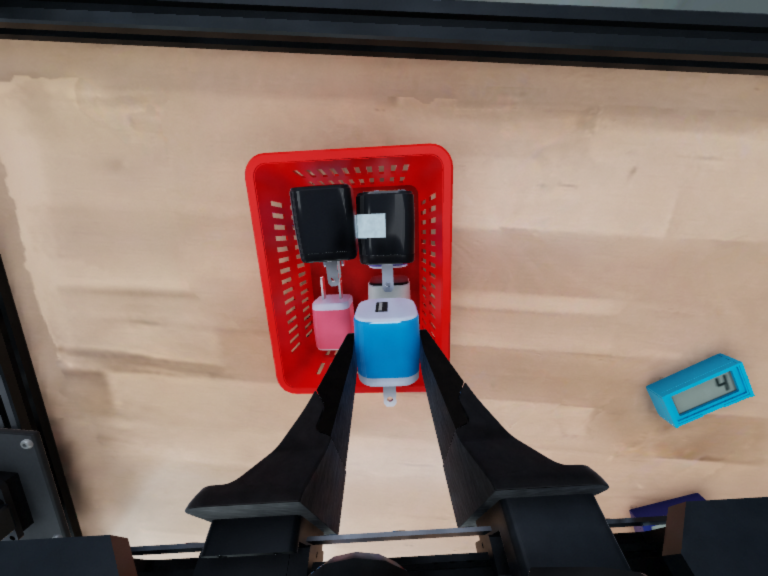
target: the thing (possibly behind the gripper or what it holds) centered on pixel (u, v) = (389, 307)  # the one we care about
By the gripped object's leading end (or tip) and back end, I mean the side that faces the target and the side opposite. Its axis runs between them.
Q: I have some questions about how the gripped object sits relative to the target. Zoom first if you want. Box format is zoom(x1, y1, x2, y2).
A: zoom(310, 240, 440, 370)
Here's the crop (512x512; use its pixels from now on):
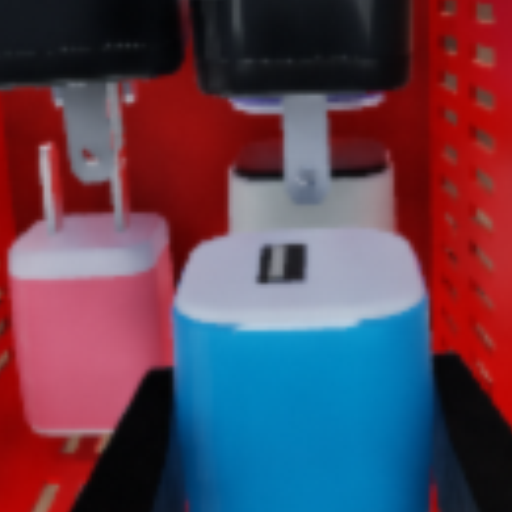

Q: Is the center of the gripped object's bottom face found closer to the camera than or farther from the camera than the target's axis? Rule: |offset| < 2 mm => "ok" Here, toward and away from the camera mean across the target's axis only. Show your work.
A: Leading end at (306, 338), target at (312, 265)
Gap along the axis ≈ 33.4 mm
Pushed straight on, it lands at (310, 263)
Its miss has a component of 1.8 px closer to the camera
Scale that way ≈ 5.6 px/mm
Offset = 1.8 / 5.6 = 0.3 mm
=> ok

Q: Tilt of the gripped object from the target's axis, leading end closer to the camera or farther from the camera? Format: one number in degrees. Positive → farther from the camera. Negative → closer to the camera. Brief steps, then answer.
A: Leading end at (306, 338)
30 mm back along its center line: (304, 452)
If it were straight, that would be at (300, 439)
The difference has a component of 12.7 px farther from the camera
At about 8.08 px/mm, that's 12.7 / 8.08 = 1.6 mm
Its back end leans asin(1.6 / 30) = 3° that way, so its leading end points closer to the camera
=> -3

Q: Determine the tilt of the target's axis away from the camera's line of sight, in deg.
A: 18

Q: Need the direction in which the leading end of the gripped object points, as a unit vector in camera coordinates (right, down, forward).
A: [0.02, -0.30, 0.95]

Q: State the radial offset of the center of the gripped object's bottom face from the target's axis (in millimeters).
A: 0.5
